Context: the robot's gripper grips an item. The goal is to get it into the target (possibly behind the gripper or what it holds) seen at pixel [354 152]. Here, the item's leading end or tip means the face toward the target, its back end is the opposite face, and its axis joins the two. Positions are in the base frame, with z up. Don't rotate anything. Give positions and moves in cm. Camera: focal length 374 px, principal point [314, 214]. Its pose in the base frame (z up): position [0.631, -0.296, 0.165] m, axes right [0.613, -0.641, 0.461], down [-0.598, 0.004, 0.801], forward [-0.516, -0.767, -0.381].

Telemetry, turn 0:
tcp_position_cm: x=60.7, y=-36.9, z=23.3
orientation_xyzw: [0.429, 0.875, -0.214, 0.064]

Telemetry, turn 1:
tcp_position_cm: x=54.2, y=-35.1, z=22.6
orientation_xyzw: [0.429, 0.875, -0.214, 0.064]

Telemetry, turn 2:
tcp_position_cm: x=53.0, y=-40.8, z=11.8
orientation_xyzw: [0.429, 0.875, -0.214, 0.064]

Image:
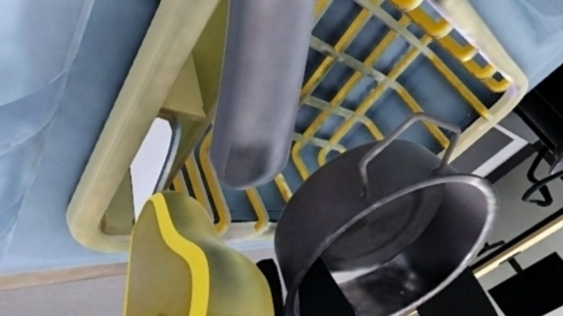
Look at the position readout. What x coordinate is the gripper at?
53.0 cm
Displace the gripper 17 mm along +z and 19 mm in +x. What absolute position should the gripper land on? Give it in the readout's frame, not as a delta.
x=54.9, y=-40.8, z=13.5
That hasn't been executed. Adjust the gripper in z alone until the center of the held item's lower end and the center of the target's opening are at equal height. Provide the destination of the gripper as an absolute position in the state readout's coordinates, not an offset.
x=53.0, y=-40.8, z=10.2
